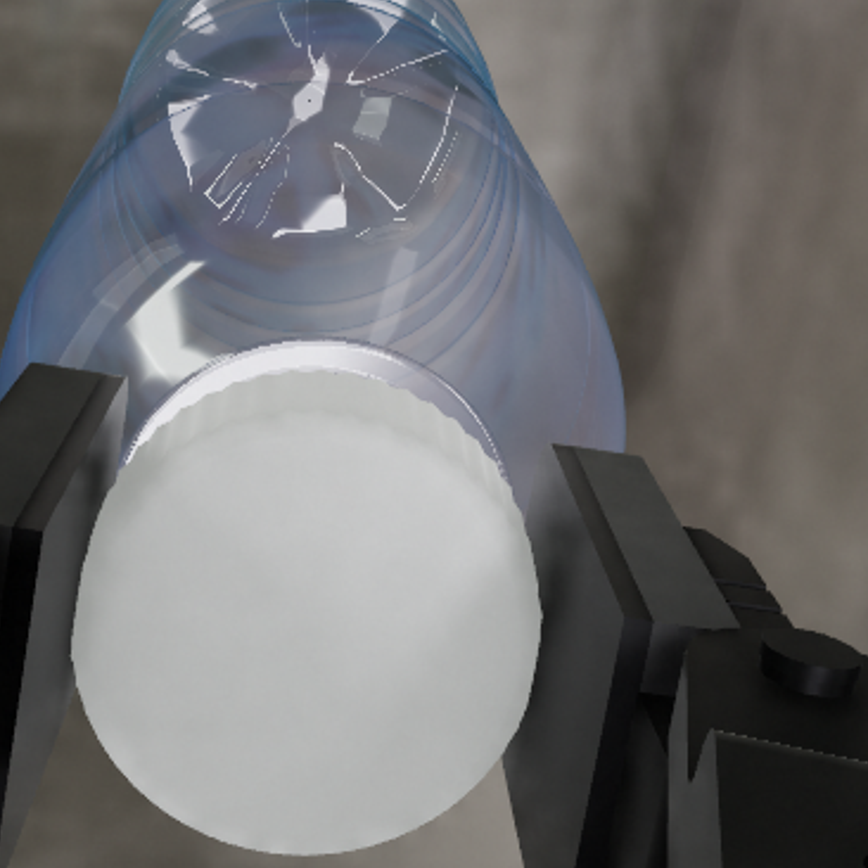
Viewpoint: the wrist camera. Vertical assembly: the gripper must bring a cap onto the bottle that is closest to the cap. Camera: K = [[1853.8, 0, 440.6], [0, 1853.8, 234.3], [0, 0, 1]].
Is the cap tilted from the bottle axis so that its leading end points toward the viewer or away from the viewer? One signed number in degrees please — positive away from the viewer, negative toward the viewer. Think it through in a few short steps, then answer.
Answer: If it were straight, the cap would be seen about 27° from end-on
It's seen about 21° from end-on
Its tail end leans 27 - 21 = 6° toward the viewer, so its leading end points away from the viewer
Answer: 6
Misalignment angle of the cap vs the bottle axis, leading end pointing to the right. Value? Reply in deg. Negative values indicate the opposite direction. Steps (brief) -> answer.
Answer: Leading end at (310,584)
10 mm back along its center line: (307,639)
If it were straight, that would be at (311,654)
The difference has a component of 3.8 px to the left
At about 15.25 px/mm, that's 3.8 / 15.25 = 0.2 mm
Its tail end leans asin(0.2 / 10) = 1° that way, so its leading end points to the right
Answer: 1
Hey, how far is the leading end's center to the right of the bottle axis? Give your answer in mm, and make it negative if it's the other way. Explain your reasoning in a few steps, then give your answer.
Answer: Leading end at (310,584), bottle at (312,532)
Gap along the axis ≈ 8.2 mm
Pushed straight on, it lands at (310,533)
Its miss has a component of 2.6 px to the left
Scale that way ≈ 13.33 px/mm
Offset = 2.6 / 13.33 = 0.2 mm
Answer: -0.2
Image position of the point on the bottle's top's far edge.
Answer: (315,714)
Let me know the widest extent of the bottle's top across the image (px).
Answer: 409
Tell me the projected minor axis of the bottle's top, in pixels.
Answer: 369
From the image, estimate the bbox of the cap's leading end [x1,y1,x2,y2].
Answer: [86, 367, 532, 791]
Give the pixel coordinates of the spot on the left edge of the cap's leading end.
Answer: (86,588)
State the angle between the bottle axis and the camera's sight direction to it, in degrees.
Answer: 26
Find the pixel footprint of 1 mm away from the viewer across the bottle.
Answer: 12.1
